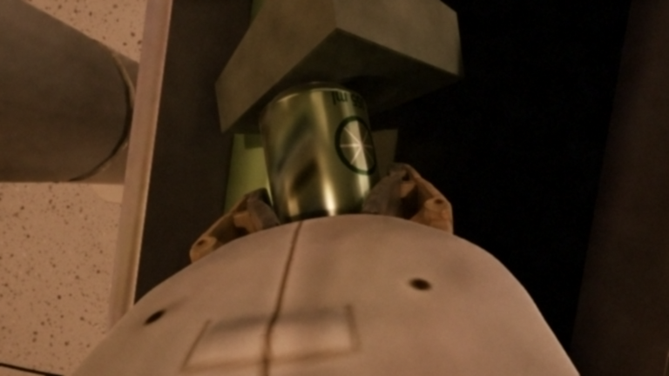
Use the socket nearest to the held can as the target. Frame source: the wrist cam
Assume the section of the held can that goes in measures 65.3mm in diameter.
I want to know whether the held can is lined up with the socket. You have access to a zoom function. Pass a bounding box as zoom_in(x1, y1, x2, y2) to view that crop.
zoom_in(130, 0, 450, 320)
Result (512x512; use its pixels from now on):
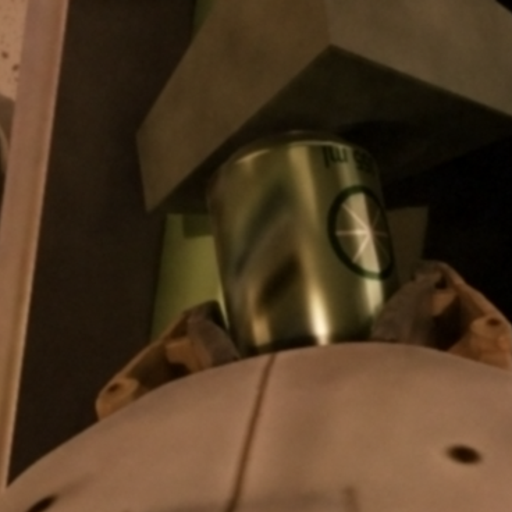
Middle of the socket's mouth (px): [349, 157]
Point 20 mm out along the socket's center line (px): [355, 203]

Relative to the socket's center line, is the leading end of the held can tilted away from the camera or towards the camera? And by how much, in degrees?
Away, 5 degrees
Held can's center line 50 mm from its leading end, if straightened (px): [306, 290]

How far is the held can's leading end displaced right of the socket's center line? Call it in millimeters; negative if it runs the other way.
-24.7

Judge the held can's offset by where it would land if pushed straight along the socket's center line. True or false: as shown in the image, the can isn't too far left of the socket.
False
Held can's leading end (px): [288, 163]
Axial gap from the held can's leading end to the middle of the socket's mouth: 4.8 mm

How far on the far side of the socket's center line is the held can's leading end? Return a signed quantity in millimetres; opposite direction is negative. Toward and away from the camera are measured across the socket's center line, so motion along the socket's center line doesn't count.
-18.1
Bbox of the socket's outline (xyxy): [269, 120, 430, 182]

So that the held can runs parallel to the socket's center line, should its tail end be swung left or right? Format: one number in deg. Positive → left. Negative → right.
3

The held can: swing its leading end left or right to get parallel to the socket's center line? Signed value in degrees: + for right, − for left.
3
